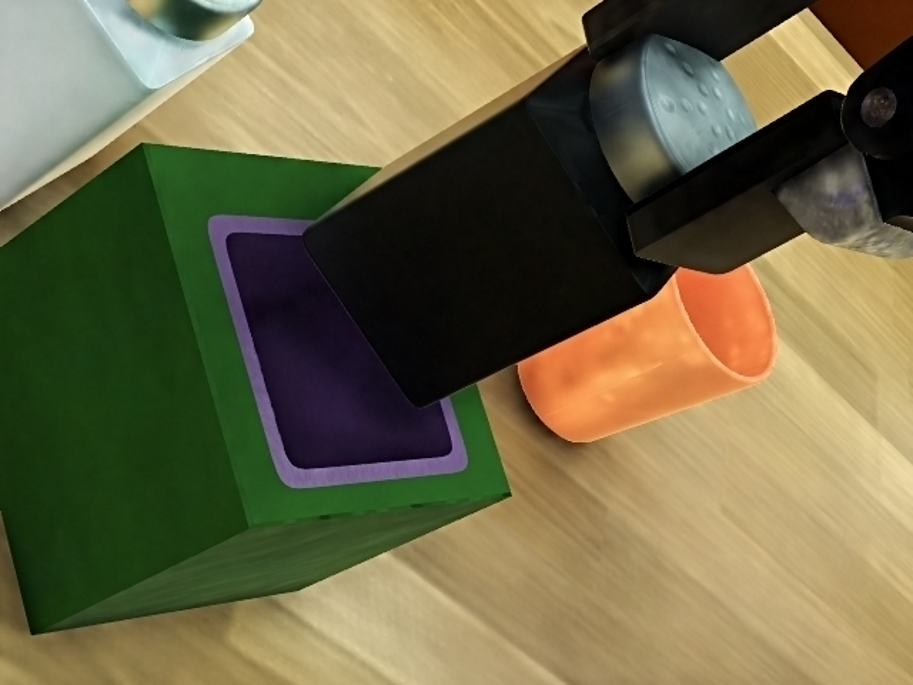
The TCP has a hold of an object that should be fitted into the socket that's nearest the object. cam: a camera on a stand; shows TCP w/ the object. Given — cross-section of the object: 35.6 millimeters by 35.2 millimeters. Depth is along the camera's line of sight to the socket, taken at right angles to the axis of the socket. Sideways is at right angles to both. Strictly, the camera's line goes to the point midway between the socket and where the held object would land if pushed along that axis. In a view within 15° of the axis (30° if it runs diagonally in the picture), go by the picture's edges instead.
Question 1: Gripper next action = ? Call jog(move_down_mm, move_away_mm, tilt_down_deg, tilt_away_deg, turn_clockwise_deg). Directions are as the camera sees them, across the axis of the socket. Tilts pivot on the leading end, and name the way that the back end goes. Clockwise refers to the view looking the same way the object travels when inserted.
jog(4.4, -15.8, -1, 0, 28)
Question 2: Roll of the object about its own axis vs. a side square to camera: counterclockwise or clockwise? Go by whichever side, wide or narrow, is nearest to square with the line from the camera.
Counterclockwise
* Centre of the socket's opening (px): (343, 347)
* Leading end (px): (401, 284)
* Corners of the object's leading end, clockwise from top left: (290, 238), (391, 160), (501, 324), (412, 418)
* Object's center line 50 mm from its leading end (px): (627, 160)
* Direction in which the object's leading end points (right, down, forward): [-0.71, 0.36, 0.60]
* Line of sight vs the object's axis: 52°
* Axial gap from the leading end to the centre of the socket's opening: 5.1 mm
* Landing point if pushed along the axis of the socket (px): (381, 296)
